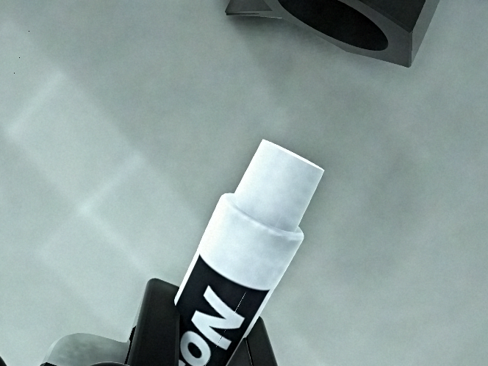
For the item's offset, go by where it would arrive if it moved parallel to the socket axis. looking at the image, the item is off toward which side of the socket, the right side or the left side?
the right side

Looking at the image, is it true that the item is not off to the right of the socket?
No

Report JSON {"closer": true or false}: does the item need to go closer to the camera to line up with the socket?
{"closer": false}
